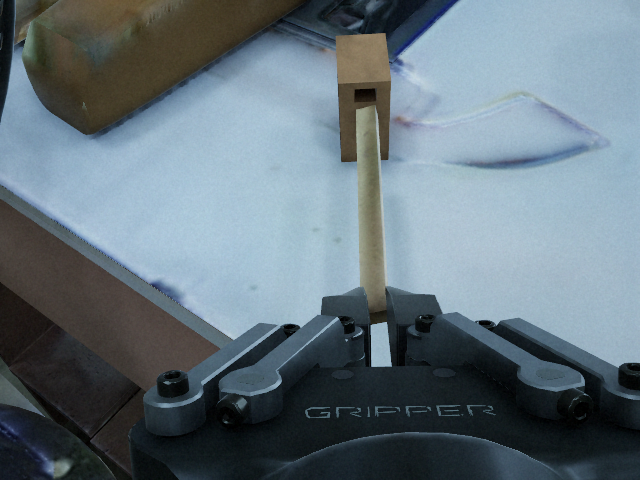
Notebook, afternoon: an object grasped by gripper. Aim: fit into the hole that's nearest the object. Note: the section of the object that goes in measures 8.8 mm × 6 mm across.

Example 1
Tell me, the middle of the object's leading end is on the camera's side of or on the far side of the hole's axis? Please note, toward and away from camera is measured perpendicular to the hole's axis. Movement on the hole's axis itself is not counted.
Camera's side
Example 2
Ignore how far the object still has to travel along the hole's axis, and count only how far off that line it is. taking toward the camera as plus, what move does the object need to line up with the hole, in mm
-2.3 mm
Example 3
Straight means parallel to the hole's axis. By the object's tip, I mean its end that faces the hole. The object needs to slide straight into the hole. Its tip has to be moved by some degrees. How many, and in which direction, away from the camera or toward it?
5 degrees, toward the camera.
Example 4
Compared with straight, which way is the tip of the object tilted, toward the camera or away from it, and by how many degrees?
Away from the camera, 5°
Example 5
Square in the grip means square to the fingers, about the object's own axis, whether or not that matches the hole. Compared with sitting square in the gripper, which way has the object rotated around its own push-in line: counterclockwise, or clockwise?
It has rotated counterclockwise, by 15 degrees.
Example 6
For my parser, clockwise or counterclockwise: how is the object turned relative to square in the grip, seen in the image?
counterclockwise
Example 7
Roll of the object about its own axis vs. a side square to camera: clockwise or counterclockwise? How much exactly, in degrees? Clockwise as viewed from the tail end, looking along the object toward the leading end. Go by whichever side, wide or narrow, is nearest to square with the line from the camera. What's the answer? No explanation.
Counterclockwise, 13 deg
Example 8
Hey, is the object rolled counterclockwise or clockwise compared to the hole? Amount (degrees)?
Counterclockwise, 15 deg
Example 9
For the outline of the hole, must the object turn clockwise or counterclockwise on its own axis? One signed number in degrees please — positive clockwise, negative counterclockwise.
+15
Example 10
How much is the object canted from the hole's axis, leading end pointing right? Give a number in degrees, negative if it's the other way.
+1
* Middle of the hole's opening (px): (365, 95)
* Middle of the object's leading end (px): (366, 112)
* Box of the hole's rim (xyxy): [354, 88, 377, 102]
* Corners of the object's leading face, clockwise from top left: (355, 109), (374, 104), (378, 115), (359, 120)
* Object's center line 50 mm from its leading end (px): (370, 189)
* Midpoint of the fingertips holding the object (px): (373, 290)
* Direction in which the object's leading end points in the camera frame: [0.02, -0.72, 0.69]
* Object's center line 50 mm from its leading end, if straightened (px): (374, 198)
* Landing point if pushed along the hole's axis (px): (365, 91)
